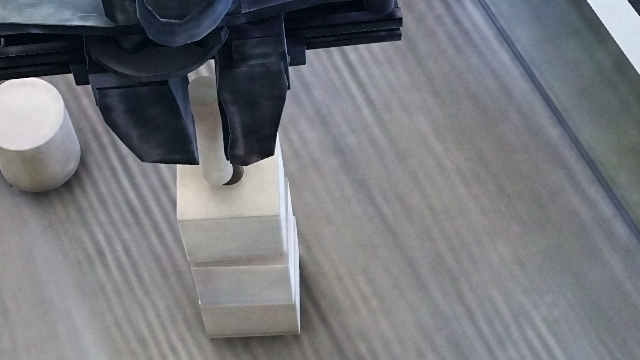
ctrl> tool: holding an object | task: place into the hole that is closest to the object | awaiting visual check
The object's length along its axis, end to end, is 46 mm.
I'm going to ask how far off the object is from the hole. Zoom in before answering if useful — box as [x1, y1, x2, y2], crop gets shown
[150, 110, 270, 230]
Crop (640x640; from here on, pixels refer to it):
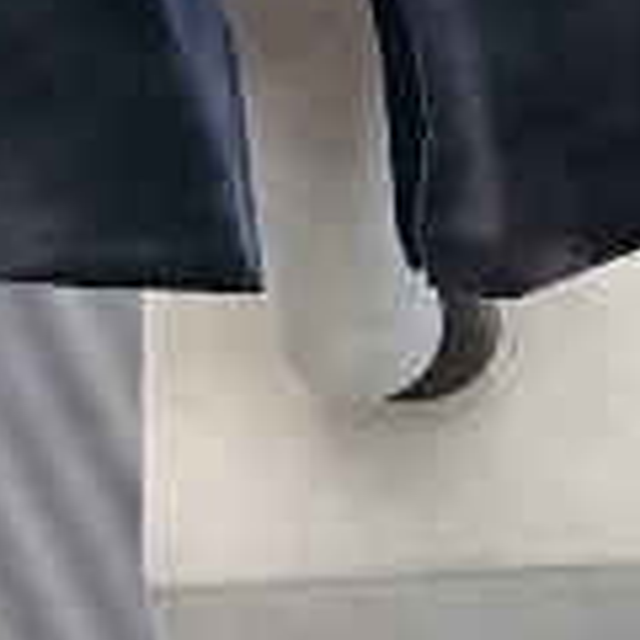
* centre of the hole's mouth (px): [411, 324]
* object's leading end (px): [360, 332]
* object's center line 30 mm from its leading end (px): [314, 59]
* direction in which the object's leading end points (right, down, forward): [0.01, 0.44, 0.90]
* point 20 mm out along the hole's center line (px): [374, 129]
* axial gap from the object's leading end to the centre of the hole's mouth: 0.0040 m
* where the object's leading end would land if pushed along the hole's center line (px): [367, 369]
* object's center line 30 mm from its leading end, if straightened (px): [298, 30]

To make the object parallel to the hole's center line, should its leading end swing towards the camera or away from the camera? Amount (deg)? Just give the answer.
towards, 3.4°

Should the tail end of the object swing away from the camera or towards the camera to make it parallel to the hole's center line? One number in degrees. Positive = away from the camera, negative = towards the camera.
3.4

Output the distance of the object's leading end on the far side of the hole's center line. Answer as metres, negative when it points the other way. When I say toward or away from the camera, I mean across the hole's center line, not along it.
-0.0022

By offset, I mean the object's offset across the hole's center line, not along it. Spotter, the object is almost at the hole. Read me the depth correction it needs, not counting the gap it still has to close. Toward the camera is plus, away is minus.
-2.2 mm
